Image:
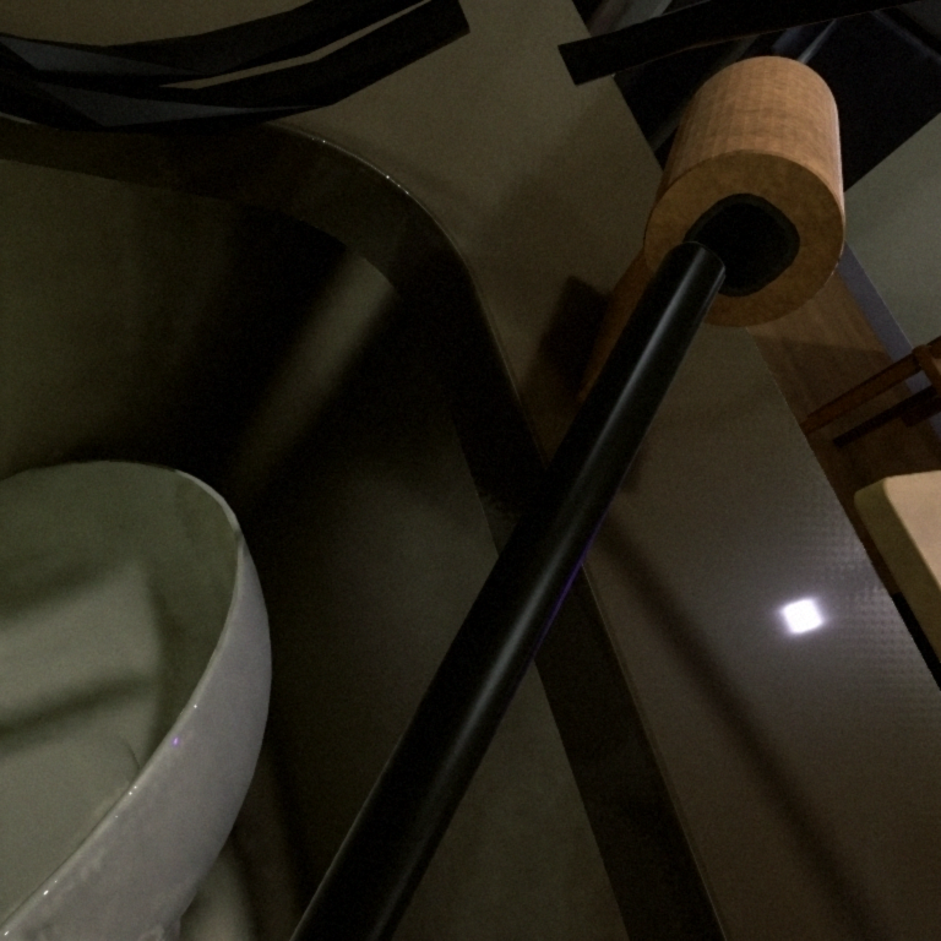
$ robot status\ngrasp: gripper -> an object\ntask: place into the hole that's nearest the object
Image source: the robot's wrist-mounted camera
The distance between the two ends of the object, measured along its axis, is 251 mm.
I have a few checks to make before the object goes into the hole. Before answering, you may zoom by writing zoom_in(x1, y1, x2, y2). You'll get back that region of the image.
zoom_in(461, 60, 941, 540)
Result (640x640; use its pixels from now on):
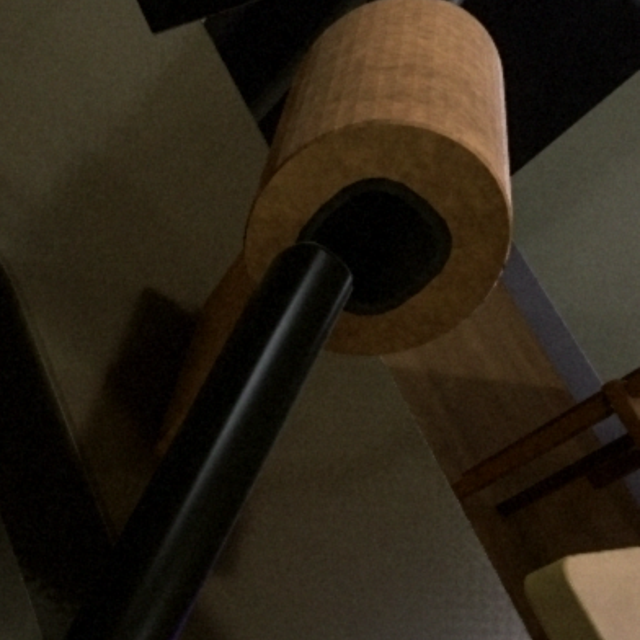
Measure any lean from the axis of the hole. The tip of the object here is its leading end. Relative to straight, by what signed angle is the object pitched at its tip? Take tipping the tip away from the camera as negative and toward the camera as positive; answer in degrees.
+18°
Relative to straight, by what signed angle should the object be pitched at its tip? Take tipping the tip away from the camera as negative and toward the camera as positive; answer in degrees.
-18°
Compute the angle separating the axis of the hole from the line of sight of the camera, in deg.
27°
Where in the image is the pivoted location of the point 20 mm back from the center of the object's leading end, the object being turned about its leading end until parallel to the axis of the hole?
[289, 385]
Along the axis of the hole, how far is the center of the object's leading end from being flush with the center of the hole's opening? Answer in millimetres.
18.2 mm
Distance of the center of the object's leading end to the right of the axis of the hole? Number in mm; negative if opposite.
-5.2
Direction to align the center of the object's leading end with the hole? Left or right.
Right
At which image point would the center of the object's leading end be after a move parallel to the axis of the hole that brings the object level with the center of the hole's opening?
[332, 186]
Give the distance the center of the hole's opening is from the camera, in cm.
12.1 cm
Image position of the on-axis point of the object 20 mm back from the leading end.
[232, 425]
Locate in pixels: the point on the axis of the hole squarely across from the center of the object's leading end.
[358, 336]
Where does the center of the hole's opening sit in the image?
[370, 250]
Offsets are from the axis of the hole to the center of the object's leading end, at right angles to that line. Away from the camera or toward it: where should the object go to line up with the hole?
Away from it
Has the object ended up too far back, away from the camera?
No
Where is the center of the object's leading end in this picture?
[314, 268]
